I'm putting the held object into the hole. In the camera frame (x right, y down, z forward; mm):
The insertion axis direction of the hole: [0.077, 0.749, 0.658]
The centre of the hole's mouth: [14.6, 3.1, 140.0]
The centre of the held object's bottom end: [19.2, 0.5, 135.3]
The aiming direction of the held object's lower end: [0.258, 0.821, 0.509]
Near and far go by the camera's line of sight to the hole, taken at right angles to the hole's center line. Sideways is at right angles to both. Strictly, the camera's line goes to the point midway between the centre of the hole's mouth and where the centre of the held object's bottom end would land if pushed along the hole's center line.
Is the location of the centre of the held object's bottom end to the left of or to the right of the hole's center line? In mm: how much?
right, 5.1 mm

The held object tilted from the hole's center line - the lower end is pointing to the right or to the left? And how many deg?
right, 11°

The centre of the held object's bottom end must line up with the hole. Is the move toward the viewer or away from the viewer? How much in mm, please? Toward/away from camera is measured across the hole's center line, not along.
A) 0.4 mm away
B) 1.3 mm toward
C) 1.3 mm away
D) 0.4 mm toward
C

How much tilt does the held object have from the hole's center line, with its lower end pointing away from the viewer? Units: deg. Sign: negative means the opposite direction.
-8
